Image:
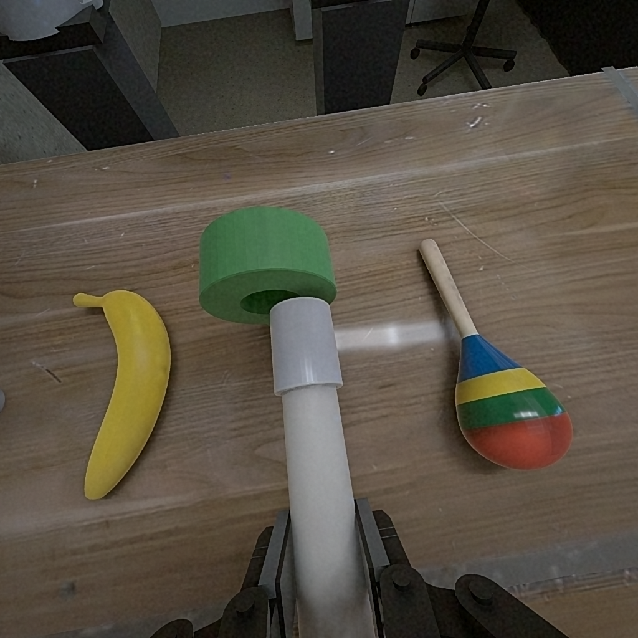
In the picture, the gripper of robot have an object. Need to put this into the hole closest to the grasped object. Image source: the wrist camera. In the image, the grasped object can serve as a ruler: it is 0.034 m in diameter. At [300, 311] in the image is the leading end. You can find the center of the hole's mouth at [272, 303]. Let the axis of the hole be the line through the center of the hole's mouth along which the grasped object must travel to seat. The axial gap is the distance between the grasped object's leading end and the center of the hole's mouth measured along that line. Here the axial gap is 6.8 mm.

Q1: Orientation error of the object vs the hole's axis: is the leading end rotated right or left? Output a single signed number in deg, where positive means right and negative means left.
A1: +1

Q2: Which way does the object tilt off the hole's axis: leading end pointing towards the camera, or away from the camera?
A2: away

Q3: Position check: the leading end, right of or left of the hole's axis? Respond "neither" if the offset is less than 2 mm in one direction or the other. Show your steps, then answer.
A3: Leading end at [300, 311], hole at [272, 303]
Gap along the axis ≈ 6.8 mm
Pushed straight in, it lands at [298, 300]
Its miss has a component of 26.9 px right
Scale that way ≈ 1.77 px/mm
Offset = 26.9 / 1.77 = 15.2 mm
Final answer: right

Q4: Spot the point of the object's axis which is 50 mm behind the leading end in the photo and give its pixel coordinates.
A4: [310, 403]

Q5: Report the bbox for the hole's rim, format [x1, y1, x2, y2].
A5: [240, 289, 302, 314]

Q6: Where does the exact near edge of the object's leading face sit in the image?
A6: [300, 296]

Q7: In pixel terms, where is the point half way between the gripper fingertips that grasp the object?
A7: [326, 538]

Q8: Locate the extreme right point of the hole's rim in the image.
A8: [302, 300]

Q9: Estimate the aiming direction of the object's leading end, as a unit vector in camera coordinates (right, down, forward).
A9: [-0.13, -0.91, 0.40]

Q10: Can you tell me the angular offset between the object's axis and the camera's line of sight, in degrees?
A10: 64°

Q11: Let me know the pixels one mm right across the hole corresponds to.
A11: 1.8

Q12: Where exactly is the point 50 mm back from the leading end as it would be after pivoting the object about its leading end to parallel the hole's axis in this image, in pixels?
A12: [311, 404]

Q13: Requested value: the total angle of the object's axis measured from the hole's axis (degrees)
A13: 5°
